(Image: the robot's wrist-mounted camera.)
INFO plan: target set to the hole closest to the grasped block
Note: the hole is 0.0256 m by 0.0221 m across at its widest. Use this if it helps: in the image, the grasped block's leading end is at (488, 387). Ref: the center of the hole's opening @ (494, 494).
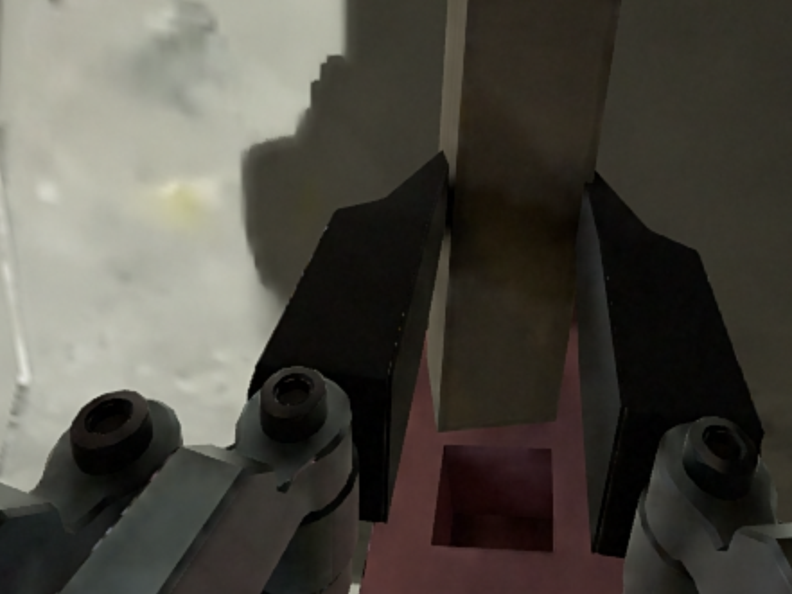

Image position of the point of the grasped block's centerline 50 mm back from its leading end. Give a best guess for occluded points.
(511, 161)
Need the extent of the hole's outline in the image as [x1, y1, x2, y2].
[430, 444, 554, 552]
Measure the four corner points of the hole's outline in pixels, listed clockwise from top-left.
(443, 444), (551, 448), (554, 552), (430, 545)
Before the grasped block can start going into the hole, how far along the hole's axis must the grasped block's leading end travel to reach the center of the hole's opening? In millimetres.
35.3 mm
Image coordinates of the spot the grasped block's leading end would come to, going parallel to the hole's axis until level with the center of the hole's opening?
(496, 493)
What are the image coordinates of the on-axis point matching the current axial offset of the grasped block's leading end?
(486, 387)
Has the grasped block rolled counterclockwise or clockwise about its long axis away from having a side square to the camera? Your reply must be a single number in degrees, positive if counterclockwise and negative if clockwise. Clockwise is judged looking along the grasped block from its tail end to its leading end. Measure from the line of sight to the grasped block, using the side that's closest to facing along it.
+15
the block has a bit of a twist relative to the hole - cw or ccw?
ccw
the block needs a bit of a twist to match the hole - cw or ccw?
cw
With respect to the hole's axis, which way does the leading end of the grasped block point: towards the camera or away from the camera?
Towards
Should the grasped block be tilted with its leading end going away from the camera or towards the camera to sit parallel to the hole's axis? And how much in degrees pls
Away, 6°
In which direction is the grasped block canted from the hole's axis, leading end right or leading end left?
Left
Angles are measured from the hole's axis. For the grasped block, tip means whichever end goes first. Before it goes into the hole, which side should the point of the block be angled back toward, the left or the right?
It should be angled back toward the right.
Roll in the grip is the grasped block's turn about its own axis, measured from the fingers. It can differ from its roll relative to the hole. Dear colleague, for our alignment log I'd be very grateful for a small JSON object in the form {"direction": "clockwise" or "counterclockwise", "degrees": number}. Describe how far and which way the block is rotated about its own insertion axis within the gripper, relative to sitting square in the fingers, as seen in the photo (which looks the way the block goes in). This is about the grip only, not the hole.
{"direction": "counterclockwise", "degrees": 15}
